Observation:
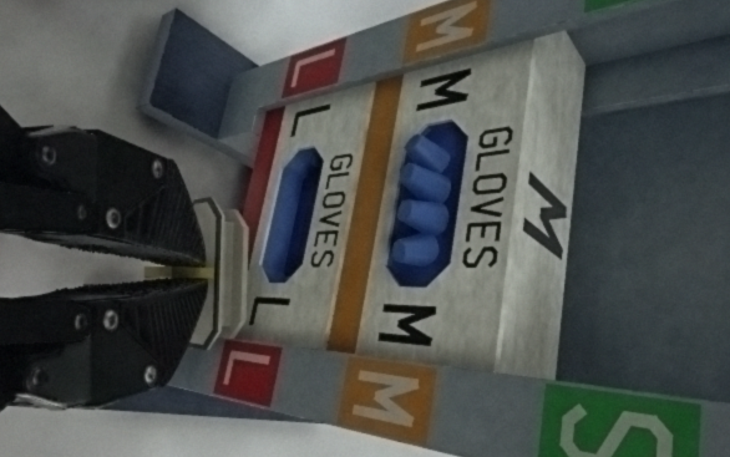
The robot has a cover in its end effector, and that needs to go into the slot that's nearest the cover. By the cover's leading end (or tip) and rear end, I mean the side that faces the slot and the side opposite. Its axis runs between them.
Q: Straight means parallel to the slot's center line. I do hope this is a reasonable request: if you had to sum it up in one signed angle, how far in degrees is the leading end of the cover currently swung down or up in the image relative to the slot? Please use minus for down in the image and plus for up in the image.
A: +13°
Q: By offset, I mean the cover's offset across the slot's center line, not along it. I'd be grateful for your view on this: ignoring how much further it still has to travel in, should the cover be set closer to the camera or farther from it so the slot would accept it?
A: closer
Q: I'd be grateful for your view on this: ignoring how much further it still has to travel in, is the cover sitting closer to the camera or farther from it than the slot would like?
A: farther
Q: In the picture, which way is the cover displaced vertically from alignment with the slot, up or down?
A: Down
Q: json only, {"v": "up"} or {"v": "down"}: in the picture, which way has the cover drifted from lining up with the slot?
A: {"v": "down"}
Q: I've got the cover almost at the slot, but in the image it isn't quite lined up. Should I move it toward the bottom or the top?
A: top
